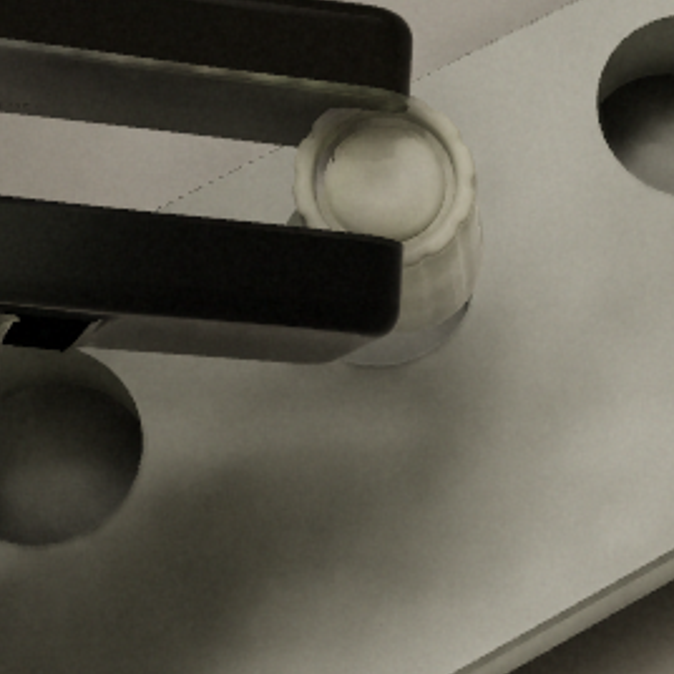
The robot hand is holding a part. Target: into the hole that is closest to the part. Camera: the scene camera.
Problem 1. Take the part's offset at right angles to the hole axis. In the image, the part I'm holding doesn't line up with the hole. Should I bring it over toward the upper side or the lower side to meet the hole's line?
upper
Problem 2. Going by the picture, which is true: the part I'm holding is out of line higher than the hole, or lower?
lower
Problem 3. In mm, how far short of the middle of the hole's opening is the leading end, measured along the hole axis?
20.9 mm
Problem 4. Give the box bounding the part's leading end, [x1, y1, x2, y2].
[314, 167, 484, 334]
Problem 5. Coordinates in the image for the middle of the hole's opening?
[376, 268]
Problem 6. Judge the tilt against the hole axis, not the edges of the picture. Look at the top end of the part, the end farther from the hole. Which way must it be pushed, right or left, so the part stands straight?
Right
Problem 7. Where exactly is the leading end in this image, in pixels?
[399, 250]
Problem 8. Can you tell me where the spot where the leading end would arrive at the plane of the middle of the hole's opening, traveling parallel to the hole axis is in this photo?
[395, 312]
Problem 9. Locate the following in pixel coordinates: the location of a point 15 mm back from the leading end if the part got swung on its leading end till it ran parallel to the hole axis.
[402, 198]
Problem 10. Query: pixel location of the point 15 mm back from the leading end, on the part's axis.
[391, 214]
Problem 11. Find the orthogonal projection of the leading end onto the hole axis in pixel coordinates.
[378, 202]
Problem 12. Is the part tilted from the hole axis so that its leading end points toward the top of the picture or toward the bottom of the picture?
up
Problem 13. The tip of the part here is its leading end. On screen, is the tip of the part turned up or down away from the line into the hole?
up
